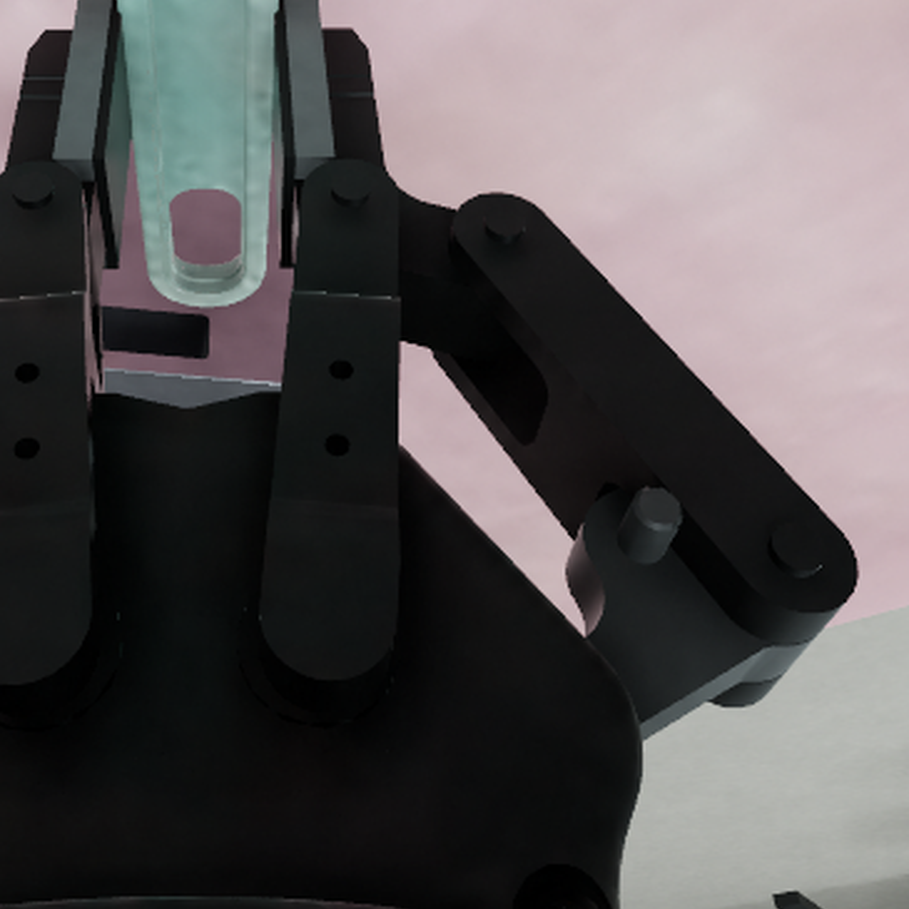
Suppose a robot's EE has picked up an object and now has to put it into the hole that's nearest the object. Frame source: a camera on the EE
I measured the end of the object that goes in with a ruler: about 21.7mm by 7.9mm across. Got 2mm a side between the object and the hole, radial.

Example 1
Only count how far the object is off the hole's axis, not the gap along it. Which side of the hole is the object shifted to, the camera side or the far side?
The camera side, 10.7 mm.

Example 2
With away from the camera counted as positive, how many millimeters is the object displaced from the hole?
-10.7 mm

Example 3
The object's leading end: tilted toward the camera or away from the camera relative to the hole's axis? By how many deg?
away, 1°

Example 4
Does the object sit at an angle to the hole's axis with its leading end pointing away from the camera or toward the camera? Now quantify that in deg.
away, 1°

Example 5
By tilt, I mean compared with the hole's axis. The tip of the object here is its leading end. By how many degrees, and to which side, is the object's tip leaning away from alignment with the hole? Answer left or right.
9 degrees, right

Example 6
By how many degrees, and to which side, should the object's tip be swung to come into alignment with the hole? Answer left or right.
9 degrees, left

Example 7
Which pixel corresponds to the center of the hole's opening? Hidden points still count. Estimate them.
(148, 331)

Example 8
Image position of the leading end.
(207, 293)

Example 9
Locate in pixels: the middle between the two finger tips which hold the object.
(200, 69)

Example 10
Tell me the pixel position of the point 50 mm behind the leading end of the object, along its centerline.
(201, 86)

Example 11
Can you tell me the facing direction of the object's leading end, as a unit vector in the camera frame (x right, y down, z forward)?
[-0.01, 0.69, 0.72]

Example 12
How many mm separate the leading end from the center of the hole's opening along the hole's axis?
27.1 mm

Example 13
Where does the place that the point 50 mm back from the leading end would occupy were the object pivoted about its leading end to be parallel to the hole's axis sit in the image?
(248, 87)

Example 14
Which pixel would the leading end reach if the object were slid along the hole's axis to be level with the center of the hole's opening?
(190, 380)
